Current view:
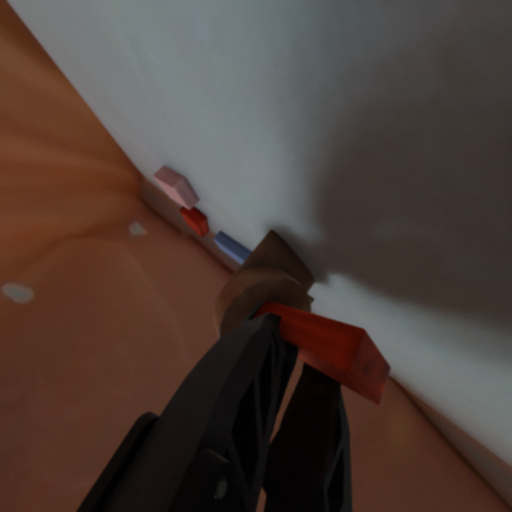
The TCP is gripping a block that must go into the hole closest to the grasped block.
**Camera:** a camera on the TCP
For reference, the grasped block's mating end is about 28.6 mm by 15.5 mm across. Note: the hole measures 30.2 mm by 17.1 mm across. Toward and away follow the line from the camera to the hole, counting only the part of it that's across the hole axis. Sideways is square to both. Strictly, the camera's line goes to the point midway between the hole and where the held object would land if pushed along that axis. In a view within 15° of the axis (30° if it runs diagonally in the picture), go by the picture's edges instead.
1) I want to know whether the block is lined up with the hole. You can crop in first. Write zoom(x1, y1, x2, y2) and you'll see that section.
zoom(180, 270, 420, 510)
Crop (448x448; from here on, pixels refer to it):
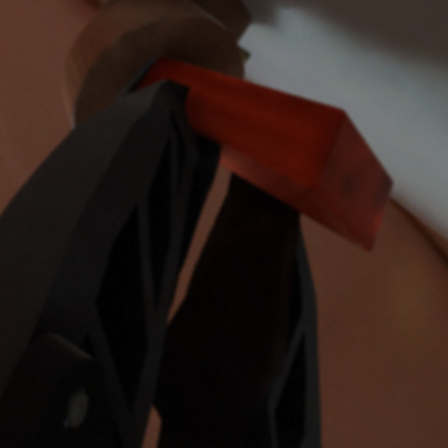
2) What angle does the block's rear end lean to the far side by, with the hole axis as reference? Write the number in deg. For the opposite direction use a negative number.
-10
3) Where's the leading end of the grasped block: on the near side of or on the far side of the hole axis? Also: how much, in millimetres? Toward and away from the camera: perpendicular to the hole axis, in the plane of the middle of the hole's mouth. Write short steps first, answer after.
Leading end at [170, 100], hole at [166, 100]
Gap along the axis ≈ 3.6 mm
Pushed straight in, it lands at [165, 93]
Its miss has a component of 6.2 px to the near side
Scale that way ≈ 2.22 px/mm
Offset = 6.2 / 2.22 = 2.8 mm
=> Near side, 2.8 mm
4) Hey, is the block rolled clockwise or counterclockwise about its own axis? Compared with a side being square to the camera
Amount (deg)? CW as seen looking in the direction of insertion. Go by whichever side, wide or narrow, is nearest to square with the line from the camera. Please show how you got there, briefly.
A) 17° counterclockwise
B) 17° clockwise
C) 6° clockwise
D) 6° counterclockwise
Across its leading end, its midline runs from [157, 120] to [183, 80]
Square to the camera, that would run from [161, 123] to [179, 77]
So it's rolled about 17° clockwise
=> B
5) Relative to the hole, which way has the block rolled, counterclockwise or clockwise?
Clockwise
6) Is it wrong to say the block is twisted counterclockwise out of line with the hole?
Yes
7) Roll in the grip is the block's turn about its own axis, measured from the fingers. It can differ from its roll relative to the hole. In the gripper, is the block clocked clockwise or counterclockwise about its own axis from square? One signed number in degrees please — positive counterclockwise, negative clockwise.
2
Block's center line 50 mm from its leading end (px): [316, 164]
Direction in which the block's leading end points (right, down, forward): [-0.54, 0.02, 0.84]
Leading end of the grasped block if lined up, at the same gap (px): [170, 107]
